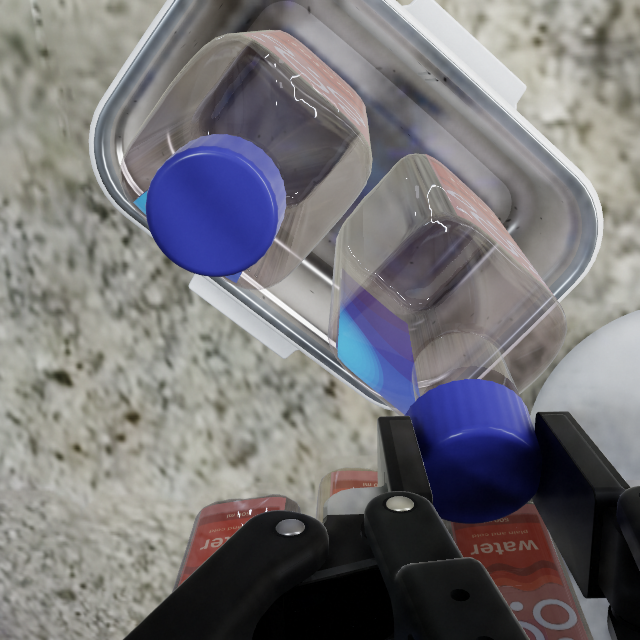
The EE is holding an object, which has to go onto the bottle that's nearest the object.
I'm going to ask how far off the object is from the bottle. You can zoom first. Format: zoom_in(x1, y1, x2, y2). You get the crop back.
zoom_in(370, 340, 570, 540)
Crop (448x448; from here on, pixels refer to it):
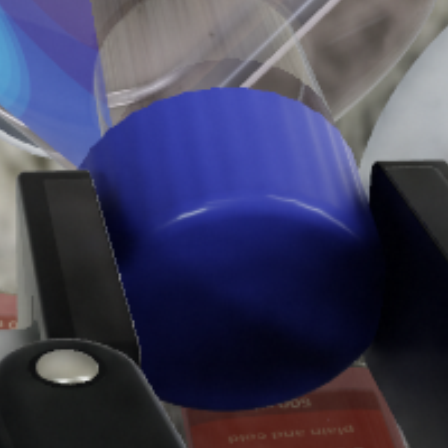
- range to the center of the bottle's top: 18.9 cm
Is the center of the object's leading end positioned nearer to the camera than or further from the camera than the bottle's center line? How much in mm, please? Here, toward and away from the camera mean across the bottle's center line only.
0 mm
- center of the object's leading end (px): (212, 201)
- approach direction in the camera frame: [0.04, -0.37, 0.93]
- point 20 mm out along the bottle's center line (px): (251, 261)
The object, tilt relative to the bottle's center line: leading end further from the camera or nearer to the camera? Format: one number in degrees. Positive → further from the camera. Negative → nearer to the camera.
-12
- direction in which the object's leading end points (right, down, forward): [0.00, -0.55, 0.84]
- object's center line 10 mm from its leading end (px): (228, 267)
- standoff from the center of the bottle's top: 7 mm
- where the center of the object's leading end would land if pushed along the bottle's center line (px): (204, 171)
